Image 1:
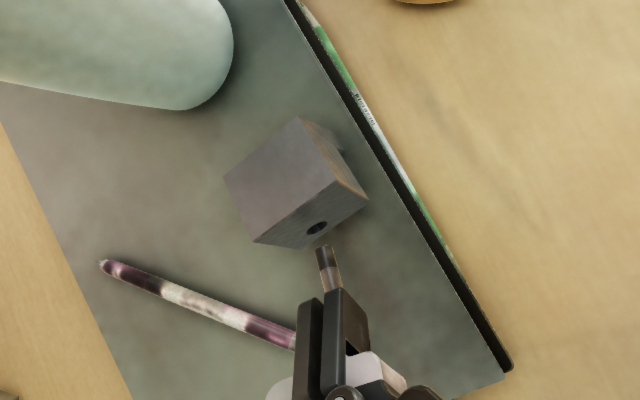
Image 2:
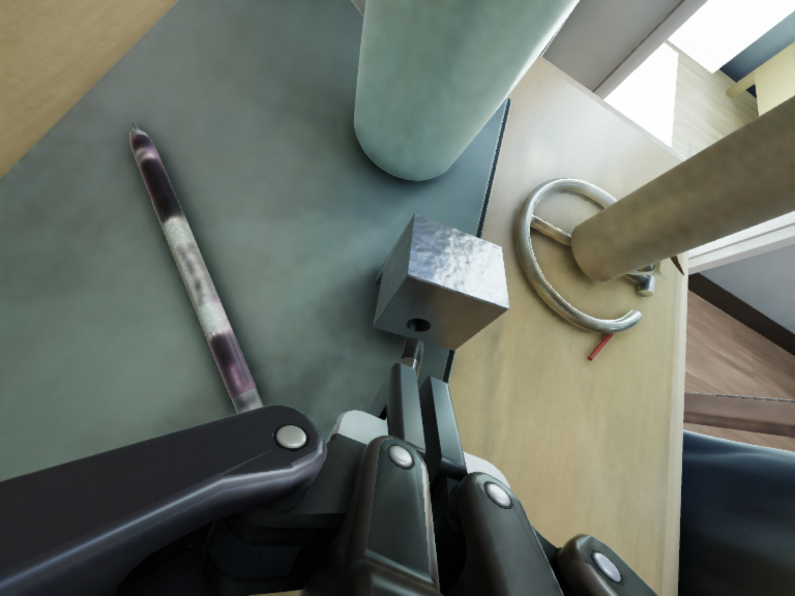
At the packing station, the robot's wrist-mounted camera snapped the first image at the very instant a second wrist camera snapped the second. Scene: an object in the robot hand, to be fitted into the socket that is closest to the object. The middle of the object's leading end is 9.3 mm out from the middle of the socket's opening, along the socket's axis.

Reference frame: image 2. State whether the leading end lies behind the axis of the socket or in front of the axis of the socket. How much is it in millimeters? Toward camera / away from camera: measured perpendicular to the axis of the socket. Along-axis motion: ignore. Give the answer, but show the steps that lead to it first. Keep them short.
Image 2: leading end at (414, 343), socket at (418, 325)
Image 1: leading end at (322, 247), socket at (316, 228)
Let g be the gap along the axis, d the offset away from image 2's camera, and s the offset to the right in image 2
s ≈ -1.1 mm
In image 2 it looks 7.2 mm out along the axis: 0.85 g + 0.52 d = 7.2
In image 1 it looks -1.8 mm across the axis (right is positive): 0.64 d + 0.76 s = -1.8
Solving: g = 9.4 mm, d = -1.5 mm
Answer: 1.5 mm in front

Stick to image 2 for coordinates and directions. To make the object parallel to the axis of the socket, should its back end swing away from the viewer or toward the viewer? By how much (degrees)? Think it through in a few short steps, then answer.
Leading end at (414, 343)
10 mm back along its center line: (410, 363)
If it were straight, that would be at (412, 366)
The difference has a component of 2.4 px toward the viewer
At about 1.1 px/mm, that's 2.4 / 1.1 = 2.2 mm
Its back end leans asin(2.2 / 10) = 13° that way, so its leading end points away from the viewer
Answer: 13° away
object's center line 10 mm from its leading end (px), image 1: (328, 269)
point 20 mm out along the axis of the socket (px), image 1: (338, 267)
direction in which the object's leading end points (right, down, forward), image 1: [-0.24, -0.84, 0.48]
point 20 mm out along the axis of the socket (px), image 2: (415, 369)
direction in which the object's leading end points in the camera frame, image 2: [0.21, -0.64, 0.74]
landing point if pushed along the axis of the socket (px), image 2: (416, 323)
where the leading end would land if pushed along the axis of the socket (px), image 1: (313, 229)
